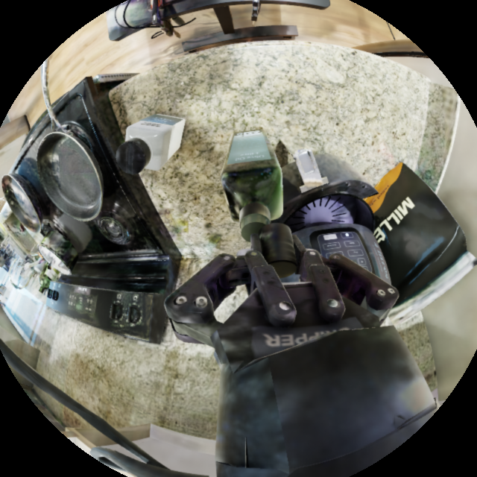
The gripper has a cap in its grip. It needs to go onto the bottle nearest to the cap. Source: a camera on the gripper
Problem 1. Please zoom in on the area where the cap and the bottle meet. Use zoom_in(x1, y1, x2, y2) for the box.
zoom_in(220, 180, 330, 290)
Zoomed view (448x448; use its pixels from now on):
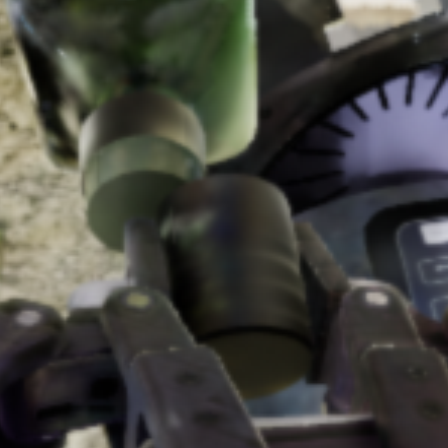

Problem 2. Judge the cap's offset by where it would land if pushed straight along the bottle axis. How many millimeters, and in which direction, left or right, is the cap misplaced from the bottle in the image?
17.2 mm, right

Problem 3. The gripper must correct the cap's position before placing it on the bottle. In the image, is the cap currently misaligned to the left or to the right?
To the right

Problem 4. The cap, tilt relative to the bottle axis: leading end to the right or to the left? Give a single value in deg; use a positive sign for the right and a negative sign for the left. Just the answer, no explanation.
0

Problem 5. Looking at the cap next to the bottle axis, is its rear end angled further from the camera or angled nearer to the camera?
further

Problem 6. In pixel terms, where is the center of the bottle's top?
[145, 215]

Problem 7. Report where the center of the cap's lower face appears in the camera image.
[221, 220]

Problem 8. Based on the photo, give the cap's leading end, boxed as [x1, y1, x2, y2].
[153, 173, 289, 261]

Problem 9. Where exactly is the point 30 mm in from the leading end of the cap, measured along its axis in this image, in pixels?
[236, 337]

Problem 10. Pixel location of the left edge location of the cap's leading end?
[153, 226]

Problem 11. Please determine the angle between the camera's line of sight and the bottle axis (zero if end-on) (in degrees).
44 deg

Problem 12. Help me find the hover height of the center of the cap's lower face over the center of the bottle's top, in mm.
4.5 mm
